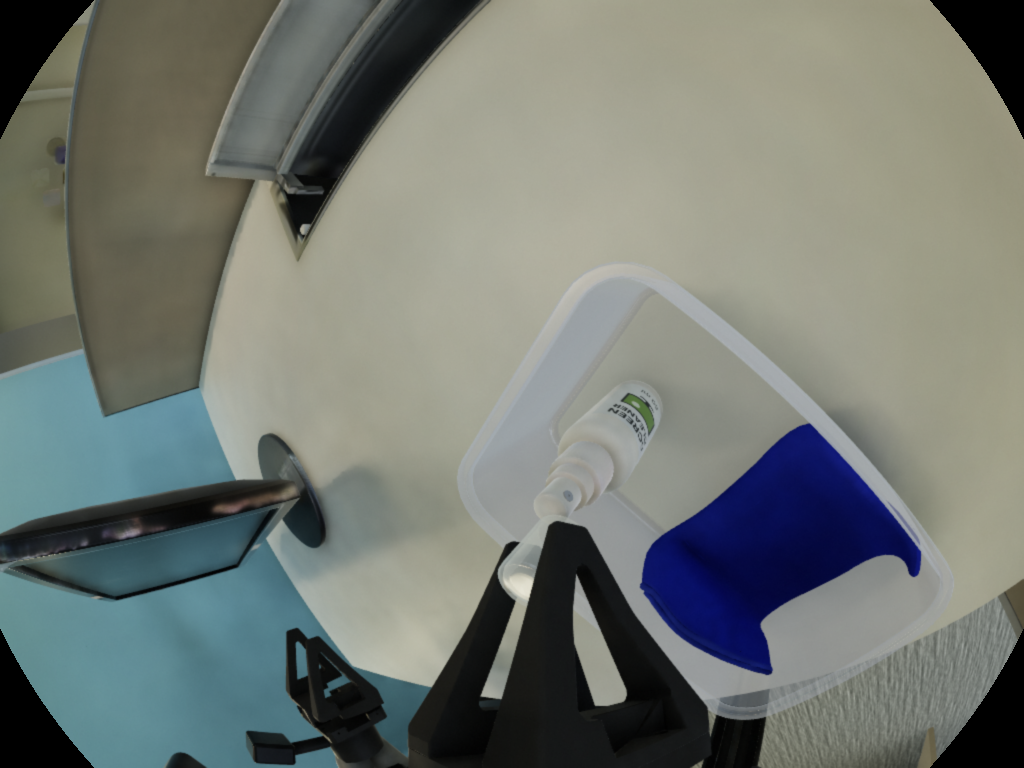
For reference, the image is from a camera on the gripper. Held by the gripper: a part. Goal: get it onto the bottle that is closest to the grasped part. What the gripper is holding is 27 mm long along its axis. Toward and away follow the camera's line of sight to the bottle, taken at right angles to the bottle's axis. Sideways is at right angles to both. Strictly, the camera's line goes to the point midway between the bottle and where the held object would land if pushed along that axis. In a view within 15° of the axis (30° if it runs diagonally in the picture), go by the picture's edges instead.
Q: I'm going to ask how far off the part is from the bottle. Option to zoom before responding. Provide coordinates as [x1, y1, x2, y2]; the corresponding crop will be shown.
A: [510, 460, 670, 620]
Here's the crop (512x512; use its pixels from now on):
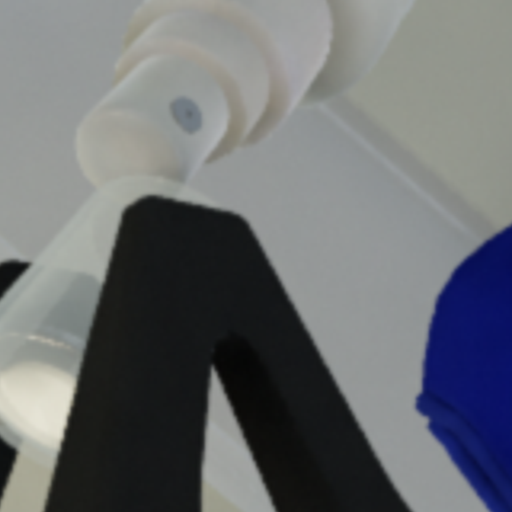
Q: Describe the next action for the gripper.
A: Swing the part's rear end 4 degrees towards the camera, pivoting on its leading end. Shift the part 10.2 mm left and 4.2 mm towards the camera. Then push it straight on.
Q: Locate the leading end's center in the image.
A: (170, 250)
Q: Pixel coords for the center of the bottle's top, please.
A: (126, 162)
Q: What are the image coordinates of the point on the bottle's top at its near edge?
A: (155, 124)
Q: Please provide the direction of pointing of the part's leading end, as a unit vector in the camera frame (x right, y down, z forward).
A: [0.53, -0.30, 0.79]
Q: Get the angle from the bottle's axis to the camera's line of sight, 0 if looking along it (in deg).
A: 42 degrees
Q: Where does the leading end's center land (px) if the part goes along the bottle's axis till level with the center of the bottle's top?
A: (179, 239)
